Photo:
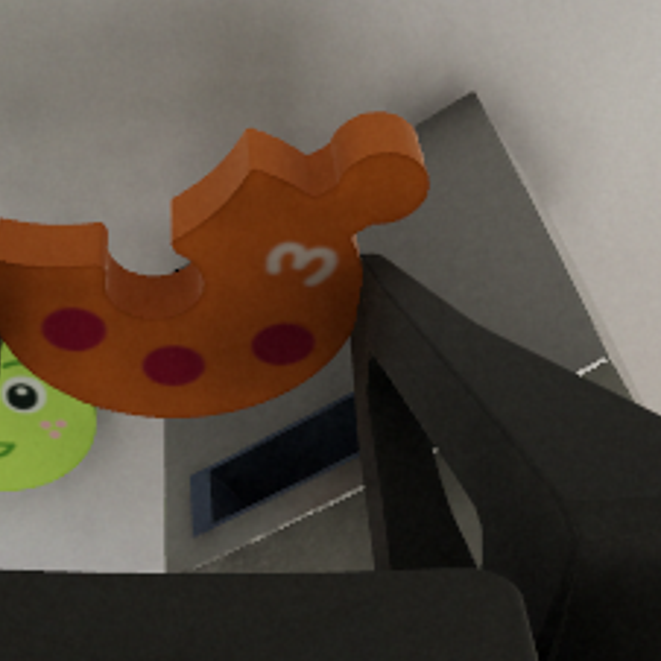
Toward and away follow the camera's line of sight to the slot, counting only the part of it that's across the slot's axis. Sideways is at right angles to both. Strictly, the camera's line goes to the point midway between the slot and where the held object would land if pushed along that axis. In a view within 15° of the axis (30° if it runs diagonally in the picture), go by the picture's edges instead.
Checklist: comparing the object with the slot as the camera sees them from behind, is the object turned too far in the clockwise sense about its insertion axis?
Yes

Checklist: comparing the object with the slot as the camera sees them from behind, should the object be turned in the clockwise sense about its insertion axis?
No

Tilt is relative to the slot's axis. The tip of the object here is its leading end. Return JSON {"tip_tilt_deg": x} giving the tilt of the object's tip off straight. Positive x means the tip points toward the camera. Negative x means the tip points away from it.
{"tip_tilt_deg": -6}

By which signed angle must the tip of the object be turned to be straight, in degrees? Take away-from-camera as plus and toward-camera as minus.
-6°
